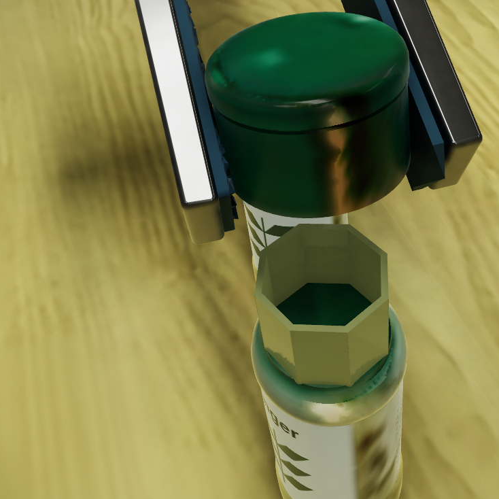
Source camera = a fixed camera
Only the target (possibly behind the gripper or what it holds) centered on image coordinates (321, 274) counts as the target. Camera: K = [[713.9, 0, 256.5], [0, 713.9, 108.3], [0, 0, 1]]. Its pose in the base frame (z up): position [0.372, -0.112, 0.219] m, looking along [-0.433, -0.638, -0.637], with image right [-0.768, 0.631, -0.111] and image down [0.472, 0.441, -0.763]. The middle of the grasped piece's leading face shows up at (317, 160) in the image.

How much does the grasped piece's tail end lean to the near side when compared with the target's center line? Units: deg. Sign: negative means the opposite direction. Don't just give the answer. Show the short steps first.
If it were straight, the grasped piece would be seen about 46° from end-on
It's seen about 54° from end-on
Its tail end leans 54 - 46 = 8° to the far side, so its bottom points to the near side
So: -8

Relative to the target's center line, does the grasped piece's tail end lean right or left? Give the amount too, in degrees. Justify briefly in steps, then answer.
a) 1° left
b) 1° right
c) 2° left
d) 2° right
Bottom at (317, 160)
20 mm back along its center line: (305, 66)
If it were straight, that would be at (310, 75)
The difference has a component of 3.8 px left
At about 5.83 px/mm, that's 3.8 / 5.83 = 0.7 mm
Its tail end leans asin(0.7 / 20) = 2° that way, so its bottom points right
So: c

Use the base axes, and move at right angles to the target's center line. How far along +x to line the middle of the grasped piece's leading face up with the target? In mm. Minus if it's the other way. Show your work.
Move right ≈ -1.0 mm, along [-0.77, 0.64, 0.00]
Move to the far side ≈ -5.8 mm, along [-0.64, -0.77, 0.00]
x: -1.0 × -0.77 + -5.8 × -0.64 = 4.5 mm
So: 4.5

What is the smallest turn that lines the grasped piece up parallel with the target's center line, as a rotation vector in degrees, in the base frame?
[-8, 4, 0]

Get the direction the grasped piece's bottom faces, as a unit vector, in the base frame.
[0.07, 0.14, -0.99]

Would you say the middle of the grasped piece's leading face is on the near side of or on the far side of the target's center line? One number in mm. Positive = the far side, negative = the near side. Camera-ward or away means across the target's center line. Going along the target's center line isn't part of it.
5.8

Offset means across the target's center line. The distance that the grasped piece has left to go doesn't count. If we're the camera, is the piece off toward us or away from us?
away from us

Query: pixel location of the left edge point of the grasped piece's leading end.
(226, 169)

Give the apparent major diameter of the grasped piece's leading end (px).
183

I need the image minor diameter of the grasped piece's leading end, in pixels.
108

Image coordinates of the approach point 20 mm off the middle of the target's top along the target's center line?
(315, 209)

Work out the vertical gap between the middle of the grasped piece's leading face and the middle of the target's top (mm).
27.1

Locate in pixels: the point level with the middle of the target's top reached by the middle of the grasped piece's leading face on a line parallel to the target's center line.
(324, 251)
